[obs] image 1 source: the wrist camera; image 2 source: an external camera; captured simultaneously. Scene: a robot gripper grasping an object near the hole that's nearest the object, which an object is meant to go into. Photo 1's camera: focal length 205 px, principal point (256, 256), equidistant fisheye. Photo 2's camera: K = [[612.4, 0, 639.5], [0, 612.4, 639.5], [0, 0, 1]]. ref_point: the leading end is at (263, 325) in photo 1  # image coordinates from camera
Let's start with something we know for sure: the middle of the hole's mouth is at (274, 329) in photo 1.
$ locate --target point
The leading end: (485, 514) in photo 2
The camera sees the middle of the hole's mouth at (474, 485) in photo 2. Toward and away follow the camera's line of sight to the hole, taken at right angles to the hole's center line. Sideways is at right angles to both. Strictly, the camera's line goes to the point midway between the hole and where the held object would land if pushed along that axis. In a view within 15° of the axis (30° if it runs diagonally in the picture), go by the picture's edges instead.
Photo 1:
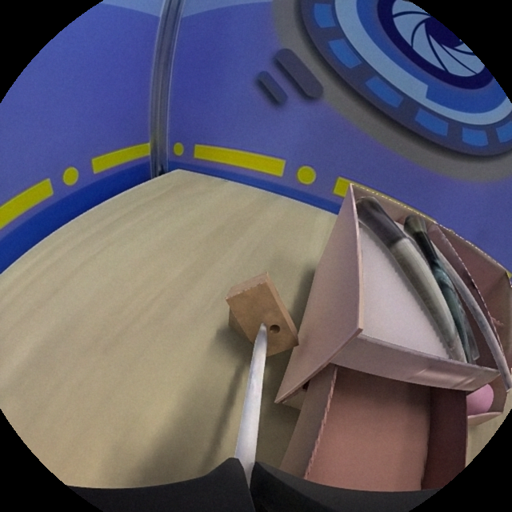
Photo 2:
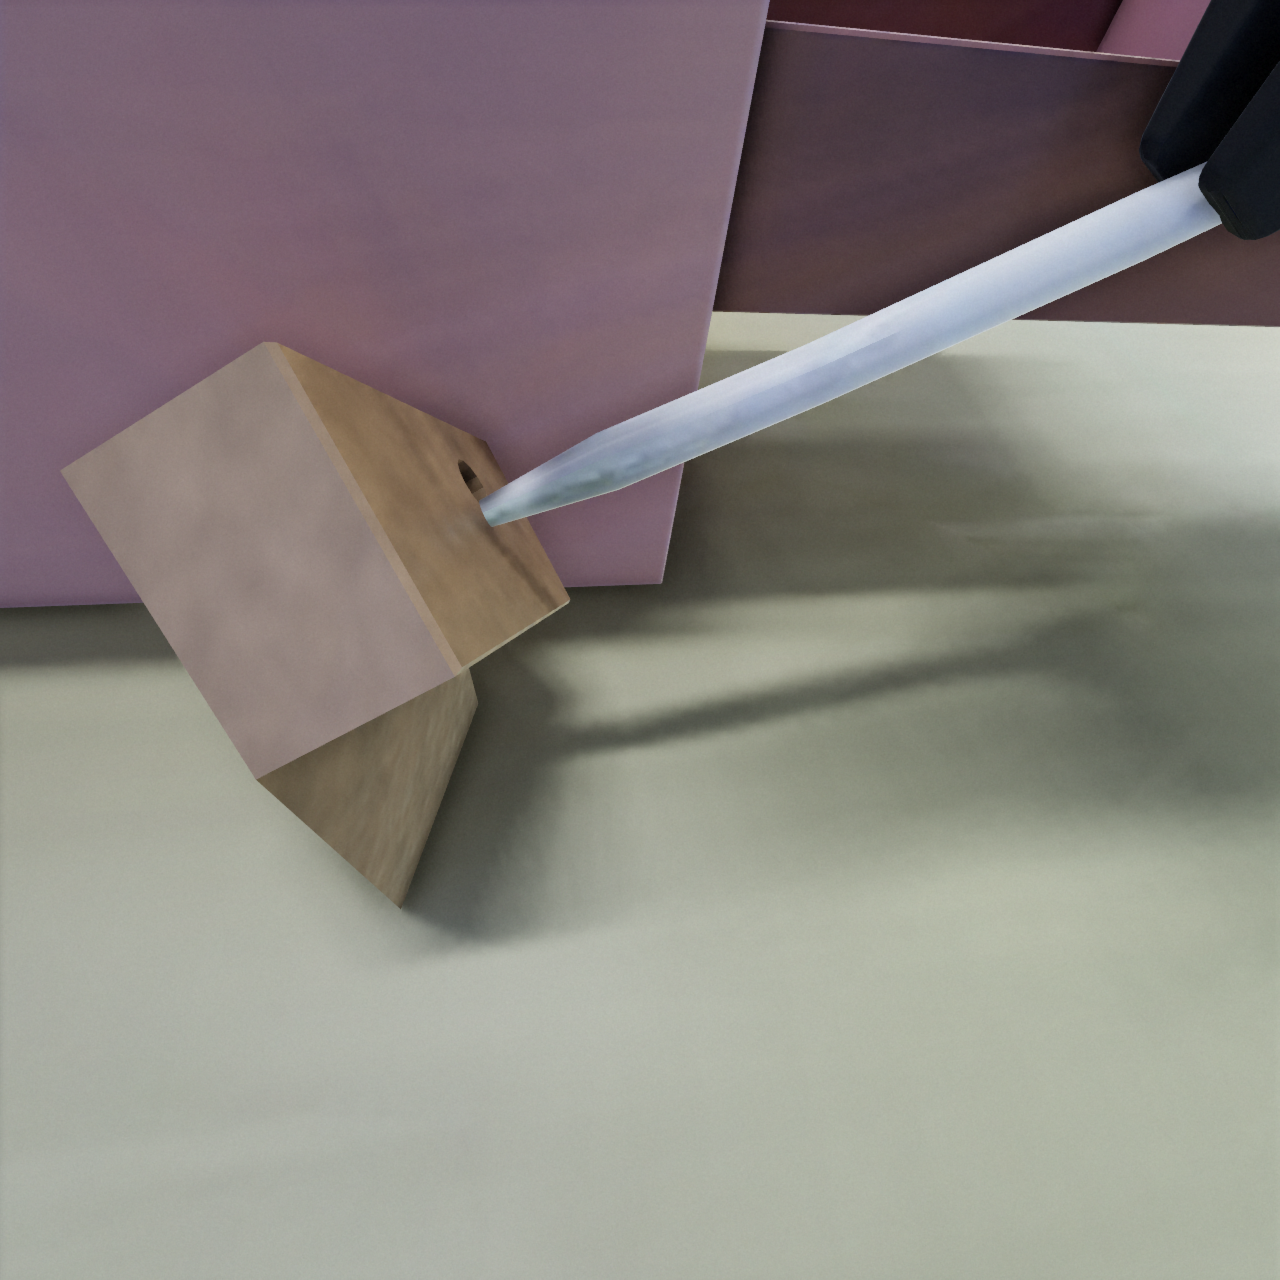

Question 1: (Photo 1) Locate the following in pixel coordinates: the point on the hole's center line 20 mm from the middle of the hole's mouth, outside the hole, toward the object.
(274, 348)
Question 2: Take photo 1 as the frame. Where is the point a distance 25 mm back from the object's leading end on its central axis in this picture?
(259, 354)
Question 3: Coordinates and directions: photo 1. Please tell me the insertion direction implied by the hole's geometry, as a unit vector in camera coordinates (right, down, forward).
[0.09, -0.21, 0.97]
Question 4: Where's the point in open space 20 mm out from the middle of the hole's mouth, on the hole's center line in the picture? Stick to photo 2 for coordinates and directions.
(619, 403)
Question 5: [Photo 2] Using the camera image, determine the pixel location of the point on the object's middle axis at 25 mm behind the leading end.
(688, 424)
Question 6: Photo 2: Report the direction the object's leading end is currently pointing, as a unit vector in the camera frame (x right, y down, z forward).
[-0.92, 0.40, 0.02]
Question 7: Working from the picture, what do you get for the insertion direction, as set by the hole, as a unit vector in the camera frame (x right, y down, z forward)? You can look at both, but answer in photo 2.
[-0.89, 0.45, 0.13]
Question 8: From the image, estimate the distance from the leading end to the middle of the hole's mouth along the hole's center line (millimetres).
1.1
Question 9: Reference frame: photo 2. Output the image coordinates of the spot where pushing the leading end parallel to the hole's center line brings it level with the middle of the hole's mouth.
(477, 518)
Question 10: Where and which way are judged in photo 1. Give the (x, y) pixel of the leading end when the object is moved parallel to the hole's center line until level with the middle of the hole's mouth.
(263, 324)
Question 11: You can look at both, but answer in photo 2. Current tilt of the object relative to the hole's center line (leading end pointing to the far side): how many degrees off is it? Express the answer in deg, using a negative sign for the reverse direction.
-5
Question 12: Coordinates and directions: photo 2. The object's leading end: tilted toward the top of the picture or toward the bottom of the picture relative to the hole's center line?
up
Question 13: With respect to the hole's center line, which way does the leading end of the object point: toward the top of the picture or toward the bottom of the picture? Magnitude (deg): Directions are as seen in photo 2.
5° up
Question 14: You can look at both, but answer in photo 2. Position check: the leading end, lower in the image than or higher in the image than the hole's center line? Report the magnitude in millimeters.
3.4 mm lower
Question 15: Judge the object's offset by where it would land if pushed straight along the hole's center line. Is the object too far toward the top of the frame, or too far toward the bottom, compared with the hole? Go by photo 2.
Too far toward the bottom
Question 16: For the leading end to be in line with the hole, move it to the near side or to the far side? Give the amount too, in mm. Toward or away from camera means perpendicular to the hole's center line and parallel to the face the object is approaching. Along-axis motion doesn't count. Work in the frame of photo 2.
6.9 mm to the far side
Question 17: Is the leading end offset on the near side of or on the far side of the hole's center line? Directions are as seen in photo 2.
near side
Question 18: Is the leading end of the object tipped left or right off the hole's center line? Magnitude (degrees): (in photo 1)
1° right
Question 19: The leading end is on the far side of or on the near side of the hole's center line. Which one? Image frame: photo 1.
near side
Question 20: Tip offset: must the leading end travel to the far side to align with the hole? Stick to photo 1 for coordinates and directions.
yes
